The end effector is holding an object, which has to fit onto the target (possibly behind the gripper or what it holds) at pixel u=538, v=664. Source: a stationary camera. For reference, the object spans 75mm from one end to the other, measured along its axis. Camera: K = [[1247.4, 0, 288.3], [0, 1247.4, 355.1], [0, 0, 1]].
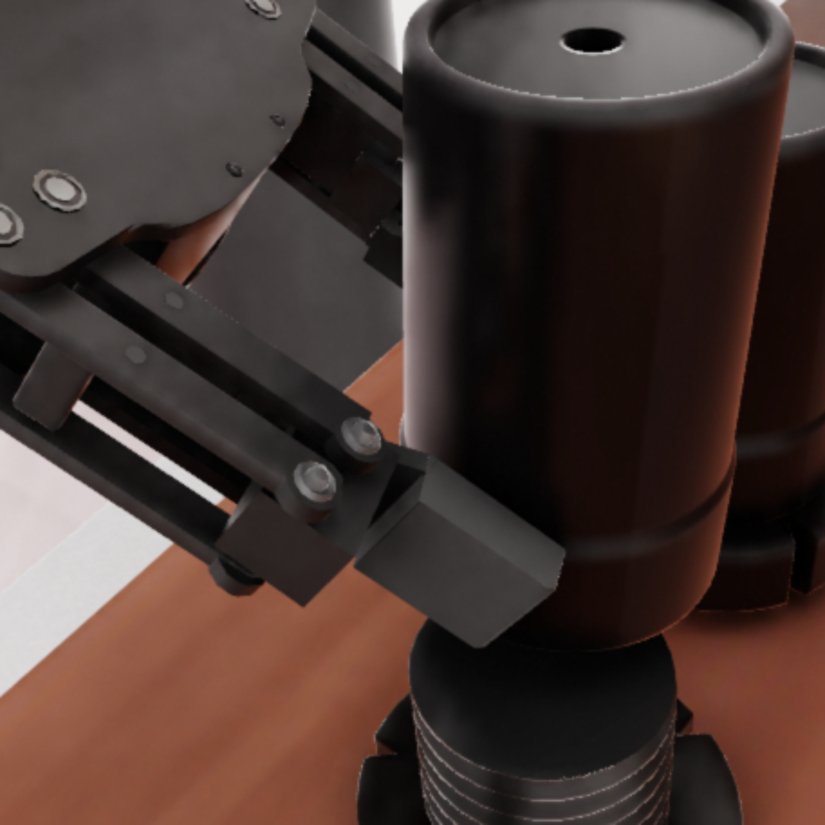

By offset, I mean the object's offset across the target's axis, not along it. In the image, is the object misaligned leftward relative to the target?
No
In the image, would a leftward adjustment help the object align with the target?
Yes
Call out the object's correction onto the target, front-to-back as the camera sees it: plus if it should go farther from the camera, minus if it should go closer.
-17 mm
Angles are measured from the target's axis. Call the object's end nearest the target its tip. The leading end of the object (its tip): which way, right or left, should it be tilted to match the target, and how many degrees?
Right, 3°
